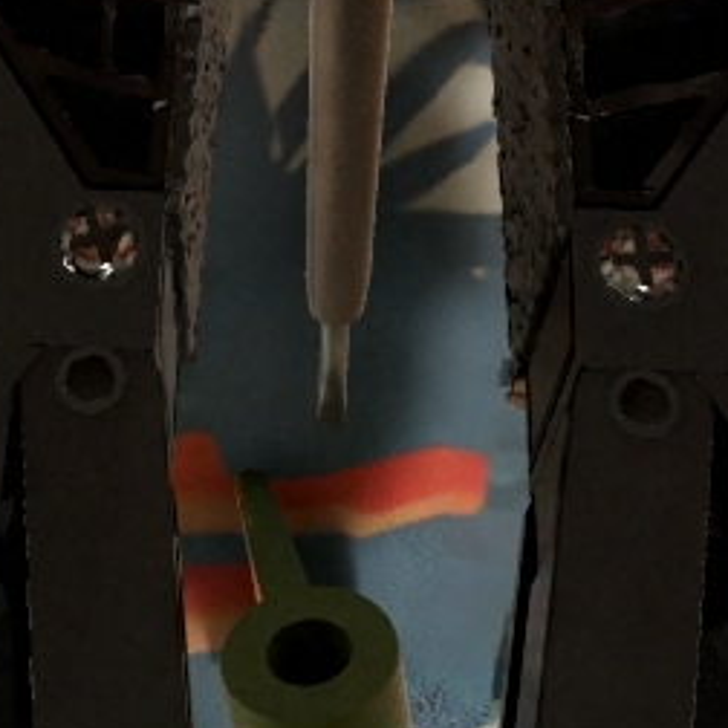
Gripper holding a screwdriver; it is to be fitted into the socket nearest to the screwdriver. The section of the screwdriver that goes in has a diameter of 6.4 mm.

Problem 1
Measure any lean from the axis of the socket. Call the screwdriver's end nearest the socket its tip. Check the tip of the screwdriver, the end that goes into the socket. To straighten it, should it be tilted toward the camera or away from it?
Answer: Toward the camera
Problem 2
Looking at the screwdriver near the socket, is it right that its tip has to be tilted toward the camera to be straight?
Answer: Yes
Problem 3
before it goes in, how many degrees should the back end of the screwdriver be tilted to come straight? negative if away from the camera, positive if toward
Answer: -3°
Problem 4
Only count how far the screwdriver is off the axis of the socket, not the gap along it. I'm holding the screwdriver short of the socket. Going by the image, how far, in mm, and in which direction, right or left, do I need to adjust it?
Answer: 6.3 mm, left
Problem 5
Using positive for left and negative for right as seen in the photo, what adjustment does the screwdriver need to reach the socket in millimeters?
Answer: +6.3 mm
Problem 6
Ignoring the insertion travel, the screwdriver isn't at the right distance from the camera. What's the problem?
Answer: It's too far from the camera.
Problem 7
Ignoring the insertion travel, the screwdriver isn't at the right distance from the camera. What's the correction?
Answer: Bring it closer to the camera.
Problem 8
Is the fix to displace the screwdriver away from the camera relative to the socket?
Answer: No
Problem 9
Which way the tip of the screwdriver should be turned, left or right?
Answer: It should be turned to the right.
